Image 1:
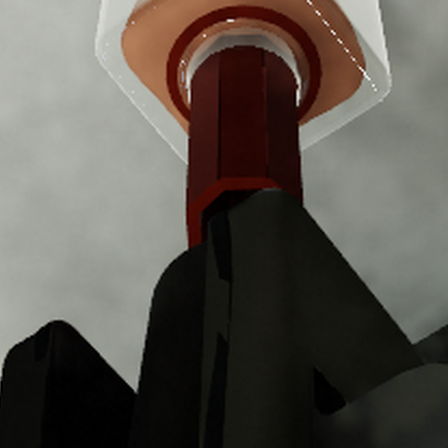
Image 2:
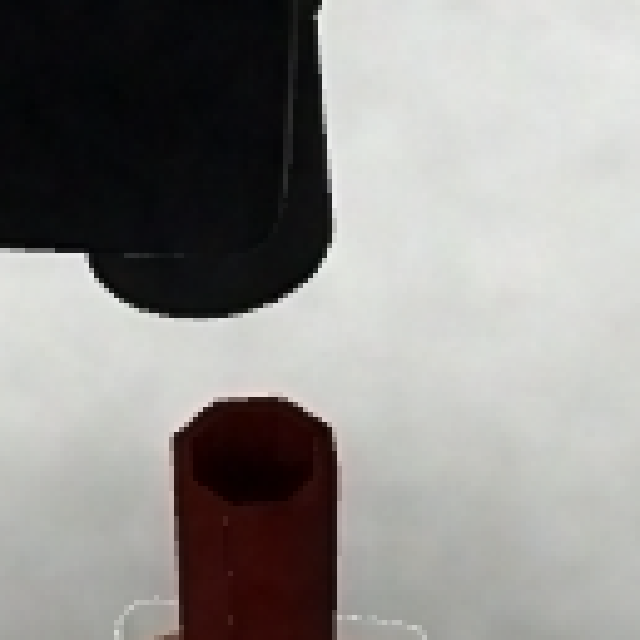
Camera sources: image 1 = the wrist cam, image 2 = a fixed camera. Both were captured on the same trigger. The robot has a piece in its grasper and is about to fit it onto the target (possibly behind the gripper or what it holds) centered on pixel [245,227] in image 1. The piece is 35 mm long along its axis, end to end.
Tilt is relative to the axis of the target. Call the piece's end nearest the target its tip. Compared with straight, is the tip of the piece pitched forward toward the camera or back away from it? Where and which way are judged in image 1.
The tip is pitched back away from the camera.
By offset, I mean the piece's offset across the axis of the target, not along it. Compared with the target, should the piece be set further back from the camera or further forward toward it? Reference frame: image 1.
Further back
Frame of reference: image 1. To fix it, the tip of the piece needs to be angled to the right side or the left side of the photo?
It needs to be angled to the left side.
